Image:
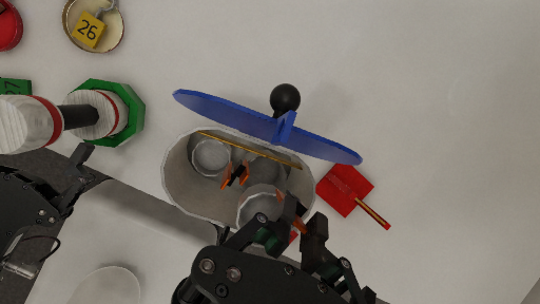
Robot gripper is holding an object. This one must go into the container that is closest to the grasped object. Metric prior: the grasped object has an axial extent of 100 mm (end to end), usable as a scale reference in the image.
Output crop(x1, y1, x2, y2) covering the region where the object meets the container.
crop(120, 54, 370, 304)
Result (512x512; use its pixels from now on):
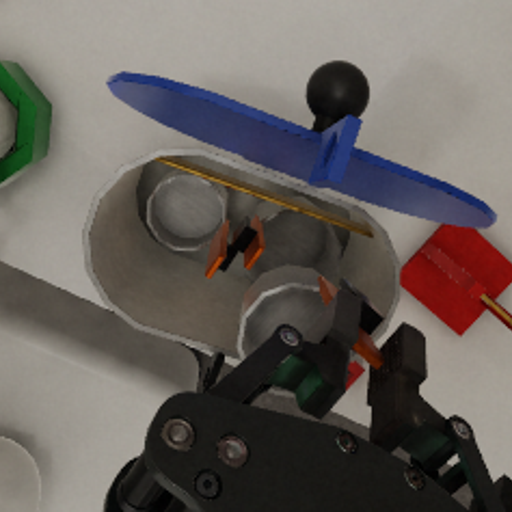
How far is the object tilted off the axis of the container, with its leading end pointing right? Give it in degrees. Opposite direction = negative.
0
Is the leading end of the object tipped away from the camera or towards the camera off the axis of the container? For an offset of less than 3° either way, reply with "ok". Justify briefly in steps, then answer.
If it were straight, the object would be seen about 24° from end-on
It's seen about 16° from end-on
Its back end leans 24 - 16 = 8° towards the camera, so its leading end points away from the camera
Final answer: away
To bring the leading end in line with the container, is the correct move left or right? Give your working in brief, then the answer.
Leading end at (291, 315), container at (292, 257)
Gap along the axis ≈ 75.8 mm
Pushed straight in, it lands at (280, 264)
Its miss has a component of 13.7 px left
Scale that way ≈ 1.69 px/mm
Offset = 13.7 / 1.69 = 8.1 mm
Final answer: right
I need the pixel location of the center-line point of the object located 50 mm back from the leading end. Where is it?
(298, 353)
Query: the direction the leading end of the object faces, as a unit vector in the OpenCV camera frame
[-0.08, -0.08, 0.99]
